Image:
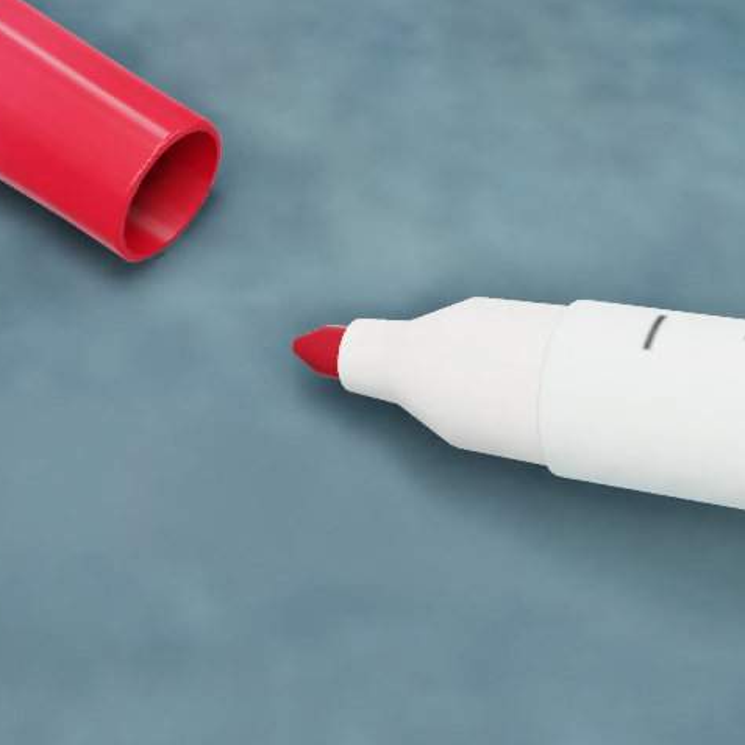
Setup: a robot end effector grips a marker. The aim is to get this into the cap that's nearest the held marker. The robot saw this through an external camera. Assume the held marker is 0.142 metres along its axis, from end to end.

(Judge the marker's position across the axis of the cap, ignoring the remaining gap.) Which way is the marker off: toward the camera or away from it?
Toward the camera, 0.7 mm.

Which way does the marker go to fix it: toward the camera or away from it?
Away from the camera, 0.7 mm.

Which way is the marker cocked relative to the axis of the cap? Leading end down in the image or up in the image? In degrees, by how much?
21.3° down

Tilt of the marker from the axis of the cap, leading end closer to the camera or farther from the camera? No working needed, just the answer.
Farther
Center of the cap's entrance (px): (171, 193)
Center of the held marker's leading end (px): (297, 346)
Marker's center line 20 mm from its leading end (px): (502, 377)
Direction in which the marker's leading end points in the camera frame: [-0.89, -0.08, 0.45]
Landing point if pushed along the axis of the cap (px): (136, 240)
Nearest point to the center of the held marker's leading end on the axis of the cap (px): (332, 295)
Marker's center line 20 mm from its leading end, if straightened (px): (483, 467)
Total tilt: 24.9°
